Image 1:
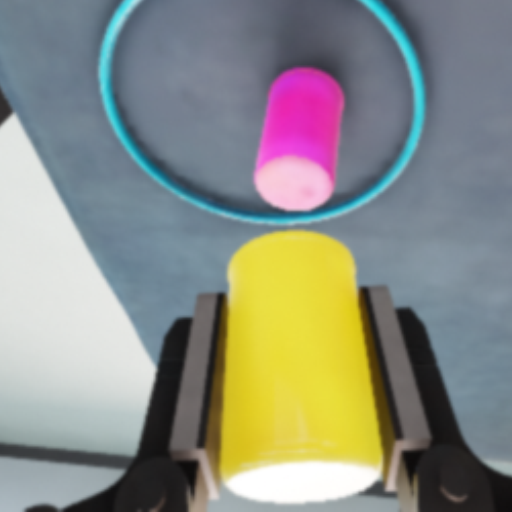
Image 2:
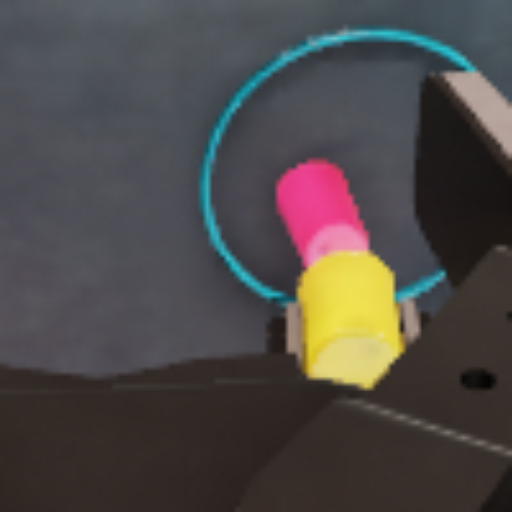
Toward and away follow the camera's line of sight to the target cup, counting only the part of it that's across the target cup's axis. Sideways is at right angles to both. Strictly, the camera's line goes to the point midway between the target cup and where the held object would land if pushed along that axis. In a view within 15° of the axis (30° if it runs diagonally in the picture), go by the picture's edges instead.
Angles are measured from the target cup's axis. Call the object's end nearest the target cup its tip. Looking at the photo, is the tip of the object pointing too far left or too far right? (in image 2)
It's pointing too far right.
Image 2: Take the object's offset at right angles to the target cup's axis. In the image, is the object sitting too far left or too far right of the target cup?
Left
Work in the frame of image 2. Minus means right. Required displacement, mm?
-1.9 mm
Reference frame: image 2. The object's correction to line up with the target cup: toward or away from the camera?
Away
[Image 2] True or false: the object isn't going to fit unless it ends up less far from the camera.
False
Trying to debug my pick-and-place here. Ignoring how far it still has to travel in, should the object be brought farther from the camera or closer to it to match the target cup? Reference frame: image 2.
Farther
